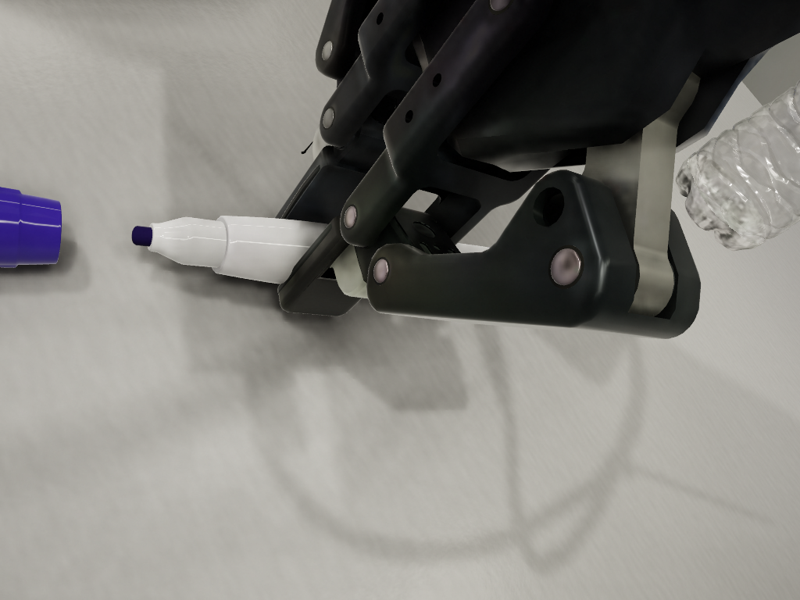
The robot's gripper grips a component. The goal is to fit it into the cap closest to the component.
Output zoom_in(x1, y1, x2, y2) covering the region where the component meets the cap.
zoom_in(30, 100, 280, 350)
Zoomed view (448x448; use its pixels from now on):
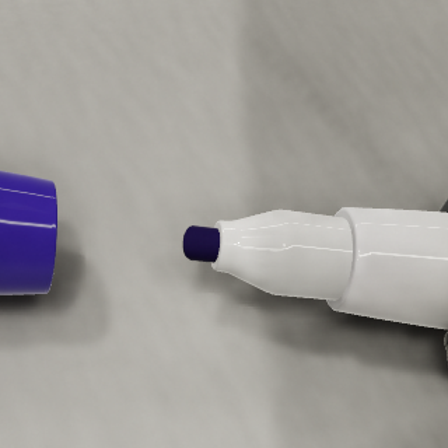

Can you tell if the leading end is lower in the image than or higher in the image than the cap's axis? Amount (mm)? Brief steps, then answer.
Leading end at x=180, y=241, cap at x=50, y=237
Gap along the axis ≈ 15.0 mm
Pushed straight in, it lands at x=53, y=229
Its miss has a component of 7.9 px toward the top of the picture
Scale that way ≈ 7.89 px/mm
Offset = 7.9 / 7.89 = 1.0 mm
Answer: Higher, 1.0 mm

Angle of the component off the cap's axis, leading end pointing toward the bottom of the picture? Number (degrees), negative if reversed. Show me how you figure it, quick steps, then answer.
Leading end at x=180, y=241
30 mm back along its center line: x=395, y=265
If it were straight, that would be at x=395, y=260
The difference has a component of 4.7 px toward the bottom of the picture
At about 6.72 px/mm, that's 4.7 / 6.72 = 0.7 mm
Its rear end leans asin(0.7 / 30) = 1° that way, so its leading end points toward the top of the picture
Answer: -1

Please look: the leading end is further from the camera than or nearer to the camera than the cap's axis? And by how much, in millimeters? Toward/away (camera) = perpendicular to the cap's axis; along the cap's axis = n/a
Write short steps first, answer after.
Leading end at x=180, y=241, cap at x=50, y=237
Gap along the axis ≈ 15.0 mm
Pushed straight in, it lands at x=53, y=229
Its miss has a component of 3.1 px nearer to the camera
Scale that way ≈ 0.95 px/mm
Offset = 3.1 / 0.95 = 3.3 mm
Answer: Nearer, 3.3 mm

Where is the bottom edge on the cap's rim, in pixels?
x=47, y=286

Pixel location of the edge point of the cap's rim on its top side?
x=52, y=188

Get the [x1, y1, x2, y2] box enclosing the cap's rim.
[43, 188, 56, 285]

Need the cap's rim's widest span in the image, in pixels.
97 px

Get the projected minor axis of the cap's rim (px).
12 px

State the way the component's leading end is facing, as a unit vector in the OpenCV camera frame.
[-0.82, -0.06, -0.57]

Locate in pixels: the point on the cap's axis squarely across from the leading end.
x=175, y=248

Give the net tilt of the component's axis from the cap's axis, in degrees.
1°
